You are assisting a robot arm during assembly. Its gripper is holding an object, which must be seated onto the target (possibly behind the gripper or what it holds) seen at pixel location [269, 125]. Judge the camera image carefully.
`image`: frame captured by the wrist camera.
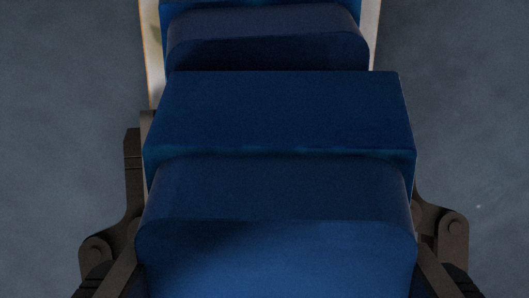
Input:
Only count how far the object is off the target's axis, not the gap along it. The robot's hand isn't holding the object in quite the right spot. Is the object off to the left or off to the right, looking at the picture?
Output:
It's off to the right.
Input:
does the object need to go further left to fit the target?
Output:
yes
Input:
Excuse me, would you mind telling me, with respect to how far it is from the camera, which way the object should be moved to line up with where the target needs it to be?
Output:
Nearer the camera
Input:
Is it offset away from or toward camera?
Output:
Away
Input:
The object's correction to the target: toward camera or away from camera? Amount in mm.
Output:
Toward camera, 10 mm.
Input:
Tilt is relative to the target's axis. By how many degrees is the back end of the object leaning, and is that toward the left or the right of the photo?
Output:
9°, toward the left.
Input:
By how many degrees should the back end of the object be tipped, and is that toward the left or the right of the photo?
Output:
9°, toward the right.
